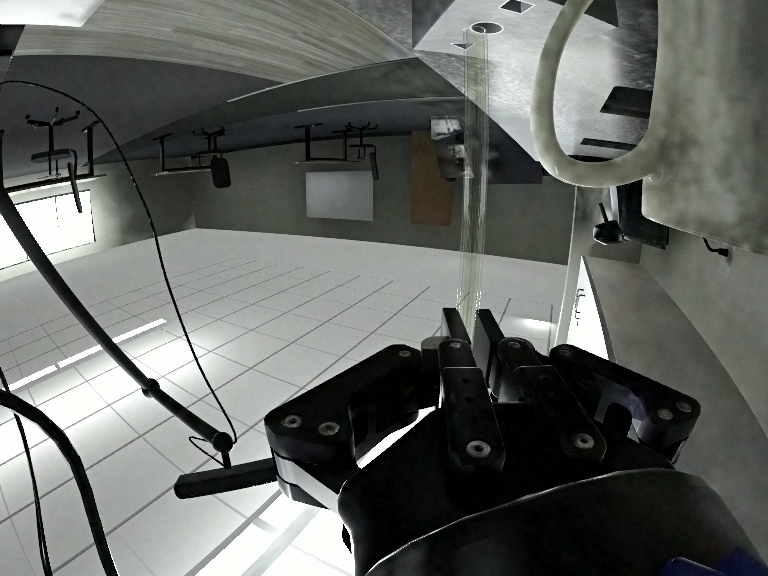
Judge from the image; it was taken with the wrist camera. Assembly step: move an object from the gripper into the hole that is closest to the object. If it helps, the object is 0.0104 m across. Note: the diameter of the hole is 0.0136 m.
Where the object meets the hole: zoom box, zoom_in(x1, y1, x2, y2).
zoom_in(420, 0, 520, 100)
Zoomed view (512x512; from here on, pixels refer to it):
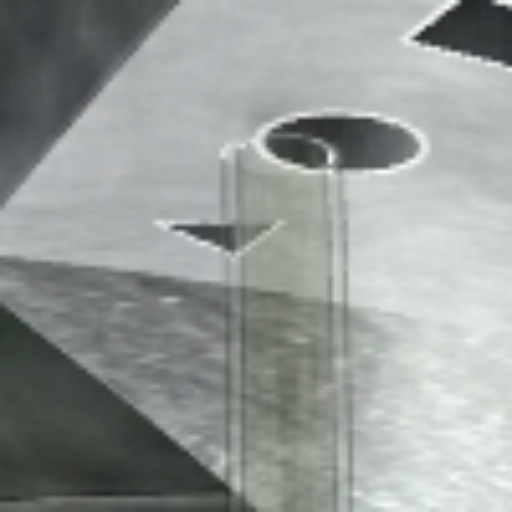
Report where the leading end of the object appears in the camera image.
(281, 155)
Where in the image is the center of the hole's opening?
(341, 144)
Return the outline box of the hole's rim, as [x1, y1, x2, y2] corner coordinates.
[263, 114, 419, 172]
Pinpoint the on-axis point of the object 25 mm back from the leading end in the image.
(288, 419)
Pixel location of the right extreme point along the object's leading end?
(342, 156)
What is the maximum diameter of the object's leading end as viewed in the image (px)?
122 px
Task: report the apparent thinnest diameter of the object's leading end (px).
45 px
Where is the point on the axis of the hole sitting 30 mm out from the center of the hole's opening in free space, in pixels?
(350, 456)
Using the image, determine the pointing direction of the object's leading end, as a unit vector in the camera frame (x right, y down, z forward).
[0.01, -0.95, -0.30]
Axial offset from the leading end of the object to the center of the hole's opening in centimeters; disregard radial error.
0.3 cm
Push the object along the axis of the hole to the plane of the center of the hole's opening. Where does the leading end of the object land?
(280, 125)
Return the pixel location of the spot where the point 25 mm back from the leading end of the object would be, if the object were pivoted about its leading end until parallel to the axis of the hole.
(288, 420)
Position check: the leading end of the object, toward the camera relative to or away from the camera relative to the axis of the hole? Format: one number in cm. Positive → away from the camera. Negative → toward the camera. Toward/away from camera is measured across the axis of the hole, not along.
-0.4
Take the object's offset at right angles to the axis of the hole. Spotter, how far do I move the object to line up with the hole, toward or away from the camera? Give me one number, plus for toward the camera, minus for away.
-4 mm
